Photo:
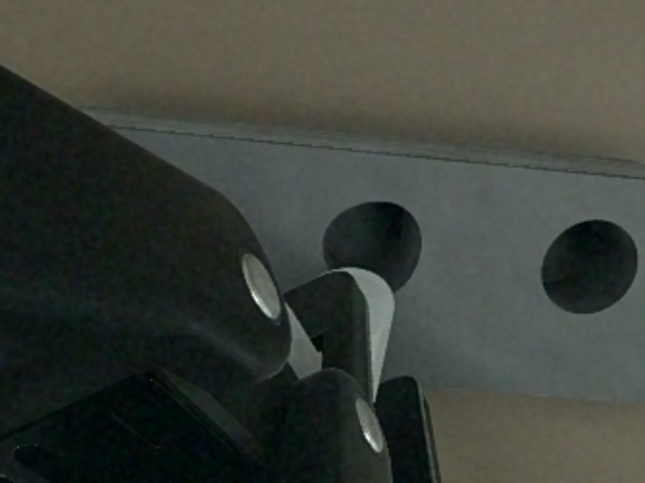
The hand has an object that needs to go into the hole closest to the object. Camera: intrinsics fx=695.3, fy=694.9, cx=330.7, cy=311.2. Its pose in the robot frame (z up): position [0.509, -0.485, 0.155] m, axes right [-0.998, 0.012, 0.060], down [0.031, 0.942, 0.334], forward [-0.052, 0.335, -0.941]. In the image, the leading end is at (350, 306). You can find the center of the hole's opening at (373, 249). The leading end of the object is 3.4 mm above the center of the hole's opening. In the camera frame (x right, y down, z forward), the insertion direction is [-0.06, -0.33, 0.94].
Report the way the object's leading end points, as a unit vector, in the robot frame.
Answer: [-0.22, -0.16, -0.96]

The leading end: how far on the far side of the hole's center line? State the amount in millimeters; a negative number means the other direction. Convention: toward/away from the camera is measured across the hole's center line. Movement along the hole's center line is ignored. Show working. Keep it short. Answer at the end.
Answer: Leading end at (350, 306), hole at (373, 249)
Gap along the axis ≈ 3.4 mm
Pushed straight in, it lands at (348, 300)
Its miss has a component of 40.0 px further from the camera
Scale that way ≈ 5.32 px/mm
Offset = 40.0 / 5.32 = 7.5 mm
Answer: 7.5

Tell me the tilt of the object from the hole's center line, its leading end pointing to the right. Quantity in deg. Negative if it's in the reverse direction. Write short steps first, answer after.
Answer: Leading end at (350, 306)
10 mm back along its center line: (342, 335)
If it were straight, that would be at (355, 326)
The difference has a component of 15.8 px to the left
At about 6.1 px/mm, that's 15.8 / 6.1 = 2.6 mm
Its back end leans asin(2.6 / 10) = 15° that way, so its leading end points to the right
Answer: 15

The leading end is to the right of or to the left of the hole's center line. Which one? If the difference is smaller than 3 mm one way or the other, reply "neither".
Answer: left

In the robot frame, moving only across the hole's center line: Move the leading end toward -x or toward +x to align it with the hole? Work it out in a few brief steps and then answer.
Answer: Move to the right ≈ 7.1 mm, along [-0.95, -0.32, 0.00]
Move further from the camera ≈ -7.5 mm, along [-0.32, 0.95, 0.00]
x: 7.1 × -0.95 + -7.5 × -0.32 = -4.3 mm
Answer: -x

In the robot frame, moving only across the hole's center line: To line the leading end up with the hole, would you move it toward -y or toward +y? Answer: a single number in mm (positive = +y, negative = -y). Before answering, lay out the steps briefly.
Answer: Move to the right ≈ 7.1 mm, along [-0.95, -0.32, 0.00]
Move further from the camera ≈ -7.5 mm, along [-0.32, 0.95, 0.00]
y: 7.1 × -0.32 + -7.5 × 0.95 = -9.4 mm
Answer: -9.4

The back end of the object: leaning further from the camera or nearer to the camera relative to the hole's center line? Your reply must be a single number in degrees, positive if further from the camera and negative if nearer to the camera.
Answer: 5

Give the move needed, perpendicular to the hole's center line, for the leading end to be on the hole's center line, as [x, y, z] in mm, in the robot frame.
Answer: [-4.3, -9.4, 0.0]

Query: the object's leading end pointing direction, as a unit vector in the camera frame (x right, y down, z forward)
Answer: [0.16, -0.48, 0.86]

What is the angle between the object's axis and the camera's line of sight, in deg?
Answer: 29

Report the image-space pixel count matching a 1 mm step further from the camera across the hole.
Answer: 5.4
